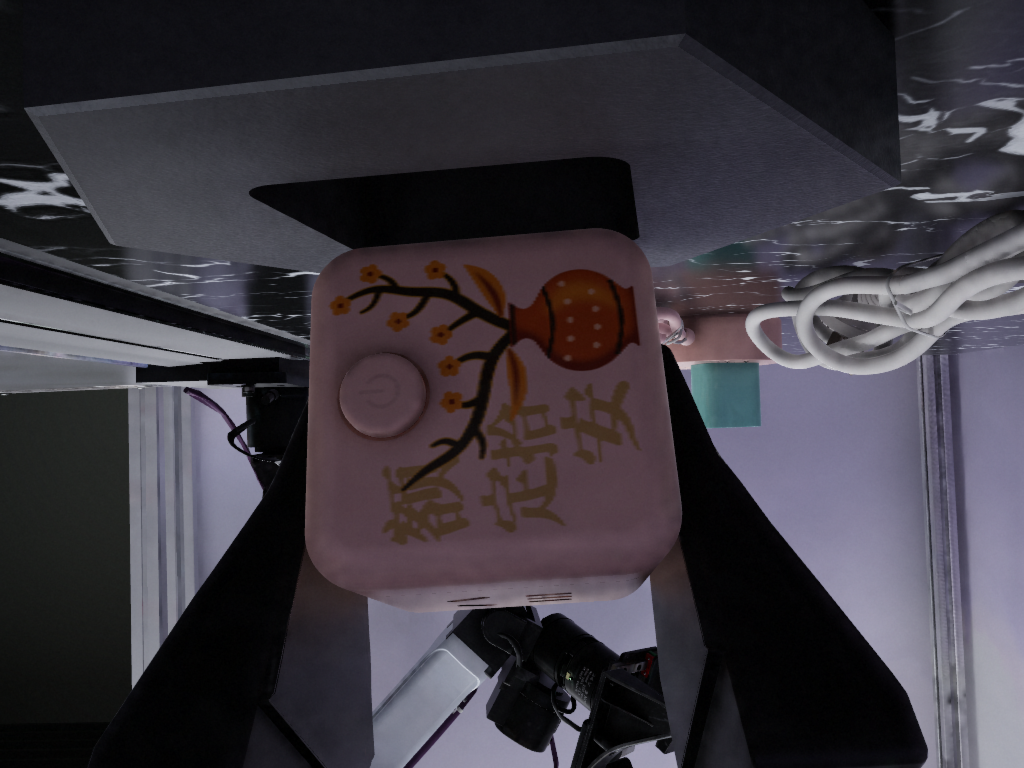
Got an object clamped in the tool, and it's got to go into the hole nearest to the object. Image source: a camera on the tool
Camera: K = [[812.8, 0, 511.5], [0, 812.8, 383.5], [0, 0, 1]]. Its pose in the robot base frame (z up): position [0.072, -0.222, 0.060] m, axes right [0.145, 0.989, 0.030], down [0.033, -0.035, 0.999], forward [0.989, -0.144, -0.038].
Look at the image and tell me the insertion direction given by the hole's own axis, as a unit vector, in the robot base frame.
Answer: [0.00, 0.00, -1.00]
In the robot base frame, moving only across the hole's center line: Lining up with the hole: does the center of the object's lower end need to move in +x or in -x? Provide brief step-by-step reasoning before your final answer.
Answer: Move right ≈ -3.5 mm, along [0.18, 0.98, 0.00]
Move away from the camera ≈ -17.8 mm, along [0.98, -0.18, 0.00]
x: -3.5 × 0.18 + -17.8 × 0.98 = -18.1 mm
Answer: -x
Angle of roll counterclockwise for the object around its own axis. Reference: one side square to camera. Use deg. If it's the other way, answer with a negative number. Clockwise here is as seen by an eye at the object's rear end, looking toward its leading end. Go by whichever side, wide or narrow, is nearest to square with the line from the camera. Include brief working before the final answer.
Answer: Across its leading end, its midline runs from (369, 310) to (613, 290)
Square to the camera, that would run from (368, 306) to (612, 294)
So it's rolled about 4° counterclockwise
Answer: 4
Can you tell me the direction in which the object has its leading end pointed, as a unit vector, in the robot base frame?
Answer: [0.29, -0.07, -0.95]
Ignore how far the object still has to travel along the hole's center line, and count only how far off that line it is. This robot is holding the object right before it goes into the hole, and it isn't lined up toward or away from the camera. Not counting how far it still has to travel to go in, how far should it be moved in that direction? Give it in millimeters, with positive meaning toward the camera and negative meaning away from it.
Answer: +17.8 mm
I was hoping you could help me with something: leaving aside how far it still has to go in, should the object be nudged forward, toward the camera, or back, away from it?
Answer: forward
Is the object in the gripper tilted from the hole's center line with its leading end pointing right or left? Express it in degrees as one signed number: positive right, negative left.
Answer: -1
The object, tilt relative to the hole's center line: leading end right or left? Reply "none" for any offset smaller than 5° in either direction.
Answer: none
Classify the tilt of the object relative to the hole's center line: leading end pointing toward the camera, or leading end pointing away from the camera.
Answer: Away
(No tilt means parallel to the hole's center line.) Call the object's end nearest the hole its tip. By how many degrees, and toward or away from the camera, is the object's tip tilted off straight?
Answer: 17 degrees, away from the camera.
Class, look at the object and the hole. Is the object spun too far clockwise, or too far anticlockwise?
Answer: clockwise
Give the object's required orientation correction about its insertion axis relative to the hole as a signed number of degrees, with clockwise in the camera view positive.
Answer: -7°
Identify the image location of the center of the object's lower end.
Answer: (490, 300)
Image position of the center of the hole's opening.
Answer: (470, 219)
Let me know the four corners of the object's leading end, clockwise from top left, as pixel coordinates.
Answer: (332, 243), (621, 218), (607, 342), (397, 358)
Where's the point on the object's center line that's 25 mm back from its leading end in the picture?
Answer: (497, 419)
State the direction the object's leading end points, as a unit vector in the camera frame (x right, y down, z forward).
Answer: [-0.06, -0.94, 0.34]
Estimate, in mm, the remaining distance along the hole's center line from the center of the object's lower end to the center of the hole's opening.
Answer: 12.1 mm
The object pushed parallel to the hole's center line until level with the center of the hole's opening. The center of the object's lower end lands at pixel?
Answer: (489, 240)
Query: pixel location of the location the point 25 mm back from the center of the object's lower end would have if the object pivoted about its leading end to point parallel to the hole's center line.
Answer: (494, 425)
